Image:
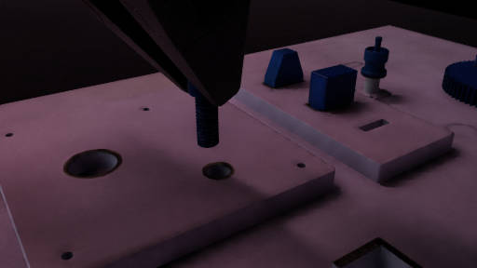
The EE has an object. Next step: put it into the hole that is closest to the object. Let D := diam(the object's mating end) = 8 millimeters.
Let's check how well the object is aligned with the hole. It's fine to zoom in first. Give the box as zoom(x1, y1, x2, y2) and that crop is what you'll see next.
zoom(140, 60, 290, 210)
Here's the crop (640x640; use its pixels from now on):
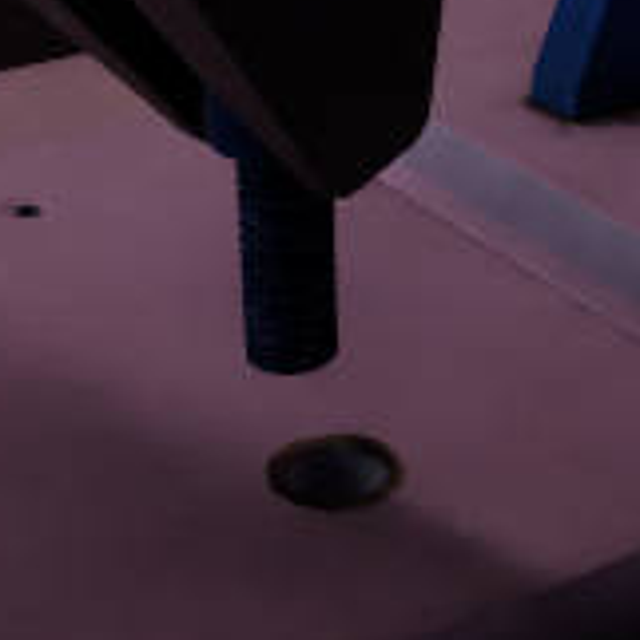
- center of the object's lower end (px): (291, 352)
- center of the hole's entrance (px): (336, 471)
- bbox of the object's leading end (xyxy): [245, 330, 337, 375]
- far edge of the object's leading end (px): (291, 330)
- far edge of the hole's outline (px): (335, 444)
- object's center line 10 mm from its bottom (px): (287, 248)
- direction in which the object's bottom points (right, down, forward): [0.00, 0.88, 0.47]
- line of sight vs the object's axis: 61°
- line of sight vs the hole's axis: 58°
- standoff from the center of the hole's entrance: 12.5 mm
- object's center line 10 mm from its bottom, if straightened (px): (288, 247)
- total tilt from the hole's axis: 1°
